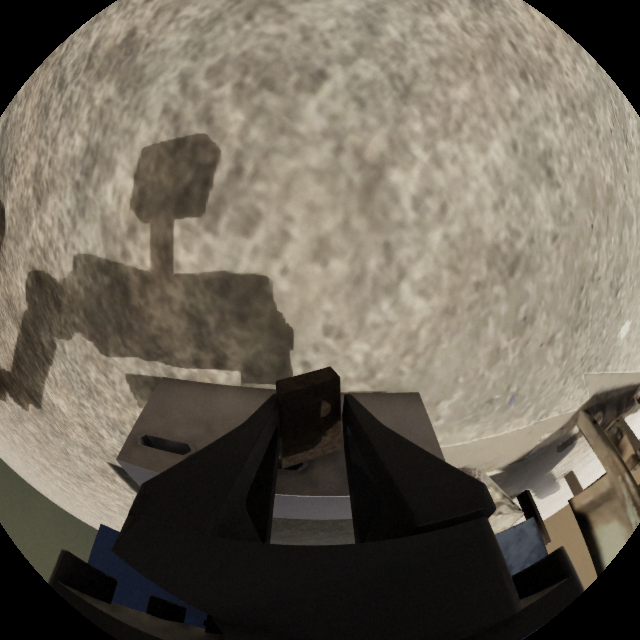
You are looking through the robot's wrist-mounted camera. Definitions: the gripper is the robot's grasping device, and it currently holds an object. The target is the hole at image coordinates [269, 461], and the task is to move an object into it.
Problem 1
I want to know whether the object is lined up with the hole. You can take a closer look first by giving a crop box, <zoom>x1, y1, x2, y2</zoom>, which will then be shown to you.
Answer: <zoom>190, 290, 460, 560</zoom>
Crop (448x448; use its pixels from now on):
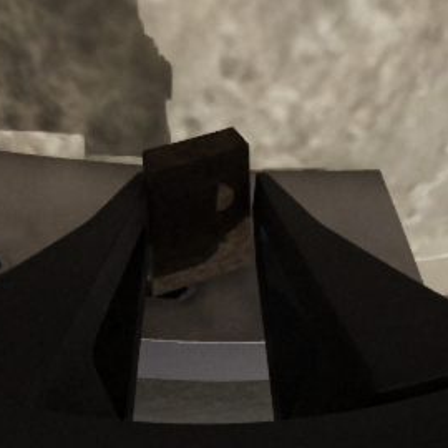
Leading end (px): (202, 279)
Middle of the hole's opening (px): (132, 285)
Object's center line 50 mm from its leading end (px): (198, 167)
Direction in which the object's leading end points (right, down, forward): [0.00, 0.90, 0.44]
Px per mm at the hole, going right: 3.0
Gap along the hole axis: 0.0050 m
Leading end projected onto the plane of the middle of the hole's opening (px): (201, 286)
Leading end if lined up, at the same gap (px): (131, 278)
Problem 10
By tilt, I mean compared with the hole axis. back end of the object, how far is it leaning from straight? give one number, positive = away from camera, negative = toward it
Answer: +4°
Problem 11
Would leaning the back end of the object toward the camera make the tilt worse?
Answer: No
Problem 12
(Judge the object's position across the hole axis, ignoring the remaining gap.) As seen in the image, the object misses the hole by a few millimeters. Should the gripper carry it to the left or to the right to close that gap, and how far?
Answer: To the left, 22.9 mm
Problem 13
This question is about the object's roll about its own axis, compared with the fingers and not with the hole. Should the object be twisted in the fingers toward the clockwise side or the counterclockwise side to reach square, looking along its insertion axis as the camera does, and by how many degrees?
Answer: the clockwise side, 23 degrees
